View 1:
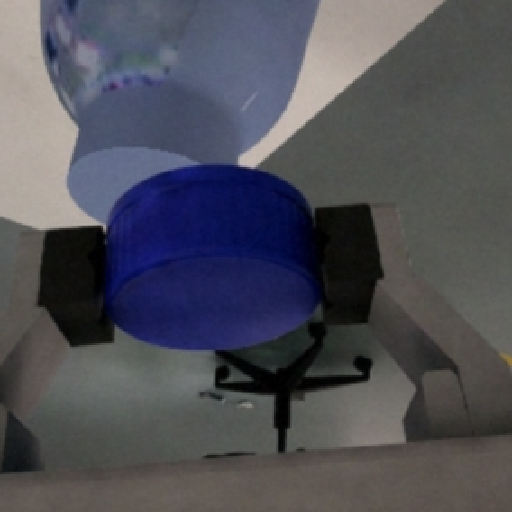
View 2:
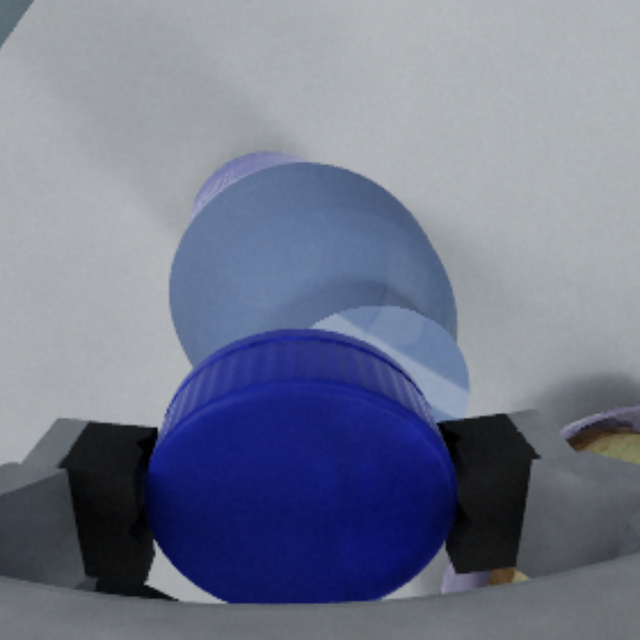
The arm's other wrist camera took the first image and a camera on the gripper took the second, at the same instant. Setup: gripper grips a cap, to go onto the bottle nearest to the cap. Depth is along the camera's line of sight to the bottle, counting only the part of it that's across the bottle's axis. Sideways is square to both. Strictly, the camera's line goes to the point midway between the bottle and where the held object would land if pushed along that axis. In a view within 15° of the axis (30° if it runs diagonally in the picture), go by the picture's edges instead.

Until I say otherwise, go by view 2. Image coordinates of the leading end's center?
x=298, y=449
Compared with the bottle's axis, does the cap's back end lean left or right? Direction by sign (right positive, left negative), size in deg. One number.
-8
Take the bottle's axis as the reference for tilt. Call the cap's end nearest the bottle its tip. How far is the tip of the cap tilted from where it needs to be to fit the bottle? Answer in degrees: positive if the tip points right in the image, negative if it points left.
+8°
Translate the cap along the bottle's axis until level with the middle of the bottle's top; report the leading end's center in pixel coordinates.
x=290, y=424
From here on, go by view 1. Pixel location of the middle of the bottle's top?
x=150, y=197
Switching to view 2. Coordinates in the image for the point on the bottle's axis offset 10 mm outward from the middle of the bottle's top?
x=389, y=428
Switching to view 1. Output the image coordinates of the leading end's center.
x=211, y=228
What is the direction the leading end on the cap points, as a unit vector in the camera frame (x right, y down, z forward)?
[-0.07, -0.82, 0.57]
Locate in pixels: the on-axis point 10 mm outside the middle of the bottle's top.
x=144, y=238
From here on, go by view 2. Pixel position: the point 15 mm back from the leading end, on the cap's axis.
x=300, y=505
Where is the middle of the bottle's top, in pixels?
x=372, y=403
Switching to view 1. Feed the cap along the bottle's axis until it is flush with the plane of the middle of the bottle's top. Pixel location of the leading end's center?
x=214, y=191
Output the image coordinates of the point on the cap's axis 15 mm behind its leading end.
x=214, y=295
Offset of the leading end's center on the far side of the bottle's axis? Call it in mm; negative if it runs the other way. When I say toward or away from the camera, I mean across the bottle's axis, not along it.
-5.3
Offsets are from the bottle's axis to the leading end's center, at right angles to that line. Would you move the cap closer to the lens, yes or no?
No
